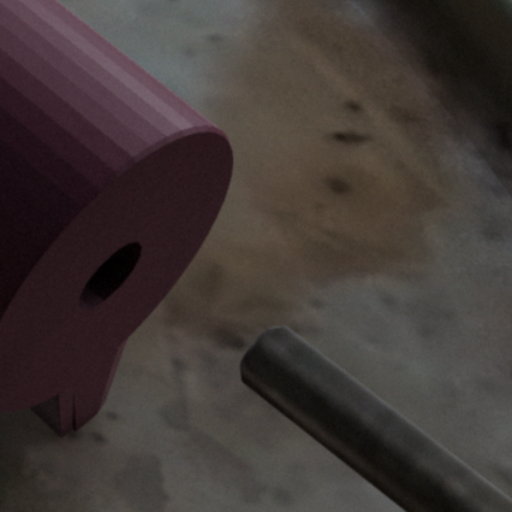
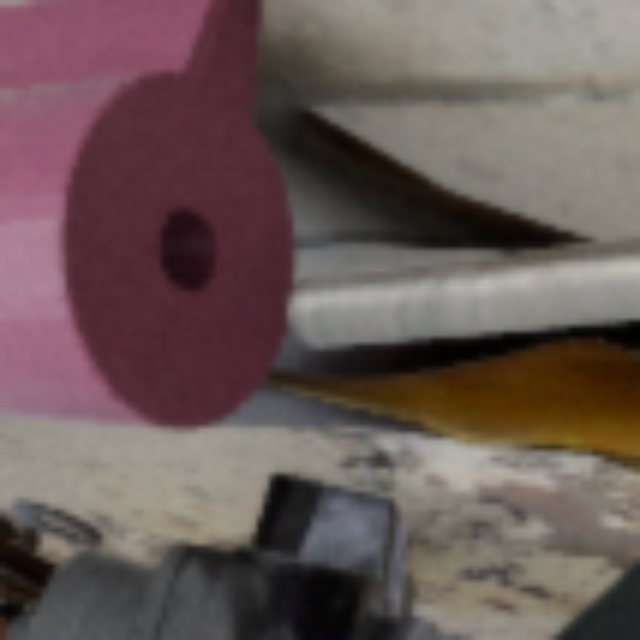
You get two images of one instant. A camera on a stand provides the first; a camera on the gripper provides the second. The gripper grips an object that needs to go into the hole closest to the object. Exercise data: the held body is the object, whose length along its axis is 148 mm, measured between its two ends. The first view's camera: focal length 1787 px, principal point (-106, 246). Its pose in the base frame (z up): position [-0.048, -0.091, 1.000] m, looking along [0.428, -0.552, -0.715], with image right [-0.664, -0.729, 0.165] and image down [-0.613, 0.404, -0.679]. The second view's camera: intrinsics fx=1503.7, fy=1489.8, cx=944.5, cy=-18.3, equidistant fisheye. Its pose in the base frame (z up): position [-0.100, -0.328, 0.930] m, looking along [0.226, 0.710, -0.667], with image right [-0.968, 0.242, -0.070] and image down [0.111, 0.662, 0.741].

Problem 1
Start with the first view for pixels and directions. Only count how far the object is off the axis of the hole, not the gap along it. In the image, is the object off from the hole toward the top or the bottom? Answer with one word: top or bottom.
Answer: top
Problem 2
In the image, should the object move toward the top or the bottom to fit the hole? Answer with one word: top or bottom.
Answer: bottom
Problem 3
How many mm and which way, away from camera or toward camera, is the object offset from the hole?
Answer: 6 mm toward the camera.
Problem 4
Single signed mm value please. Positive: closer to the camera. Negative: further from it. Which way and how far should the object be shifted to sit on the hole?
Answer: -6
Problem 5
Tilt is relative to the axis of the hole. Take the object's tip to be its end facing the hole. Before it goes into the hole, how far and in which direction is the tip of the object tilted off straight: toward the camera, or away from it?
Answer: 3° toward the camera
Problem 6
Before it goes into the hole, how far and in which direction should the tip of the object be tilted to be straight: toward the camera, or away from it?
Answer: 3° away from the camera
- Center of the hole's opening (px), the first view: (110, 276)
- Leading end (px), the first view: (255, 346)
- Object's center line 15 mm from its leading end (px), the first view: (367, 439)
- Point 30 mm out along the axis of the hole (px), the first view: (312, 451)
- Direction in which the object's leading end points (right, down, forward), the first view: [-0.69, -0.61, 0.38]
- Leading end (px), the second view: (304, 312)
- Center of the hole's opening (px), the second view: (188, 250)
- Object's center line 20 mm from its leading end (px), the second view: (458, 299)
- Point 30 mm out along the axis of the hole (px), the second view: (398, 243)
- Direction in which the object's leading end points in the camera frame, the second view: [-0.96, 0.17, 0.24]
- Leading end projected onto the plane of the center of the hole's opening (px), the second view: (171, 312)
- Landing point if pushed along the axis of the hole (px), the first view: (122, 233)
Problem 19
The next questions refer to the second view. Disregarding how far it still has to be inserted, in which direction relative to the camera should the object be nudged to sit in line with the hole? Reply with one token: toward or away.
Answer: away
